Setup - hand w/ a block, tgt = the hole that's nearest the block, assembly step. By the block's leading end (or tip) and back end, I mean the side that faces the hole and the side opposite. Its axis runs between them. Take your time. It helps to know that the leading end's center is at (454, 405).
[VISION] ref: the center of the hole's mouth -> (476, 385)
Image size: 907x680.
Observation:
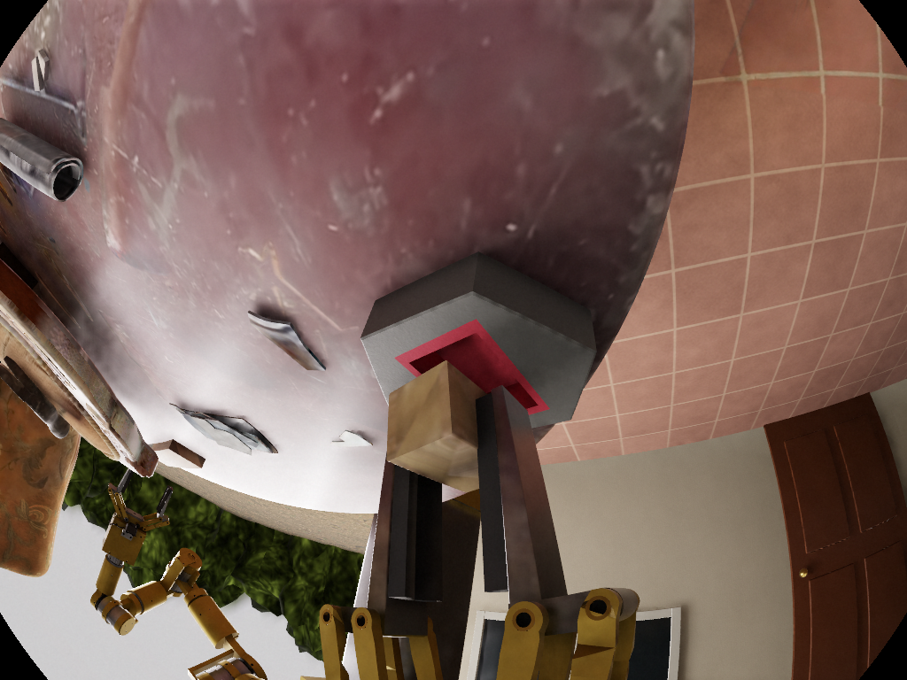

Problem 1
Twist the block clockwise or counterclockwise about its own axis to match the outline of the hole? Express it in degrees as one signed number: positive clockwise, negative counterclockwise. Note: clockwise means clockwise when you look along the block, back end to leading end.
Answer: 0.2

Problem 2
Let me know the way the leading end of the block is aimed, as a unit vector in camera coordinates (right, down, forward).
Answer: [-0.06, -0.75, 0.66]

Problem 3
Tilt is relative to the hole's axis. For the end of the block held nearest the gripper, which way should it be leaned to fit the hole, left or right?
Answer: left

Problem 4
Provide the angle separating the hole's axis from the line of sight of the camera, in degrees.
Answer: 56.6 degrees

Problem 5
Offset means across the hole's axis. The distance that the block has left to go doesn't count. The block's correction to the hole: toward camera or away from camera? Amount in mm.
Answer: Away from camera, 3 mm.

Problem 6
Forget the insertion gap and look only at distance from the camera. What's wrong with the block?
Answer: Too close to the camera.

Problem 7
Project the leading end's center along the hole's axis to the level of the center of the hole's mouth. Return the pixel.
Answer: (459, 378)

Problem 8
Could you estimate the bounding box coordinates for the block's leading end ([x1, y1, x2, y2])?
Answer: [394, 359, 509, 437]

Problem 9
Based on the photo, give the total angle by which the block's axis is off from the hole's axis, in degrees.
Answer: 11.5 degrees
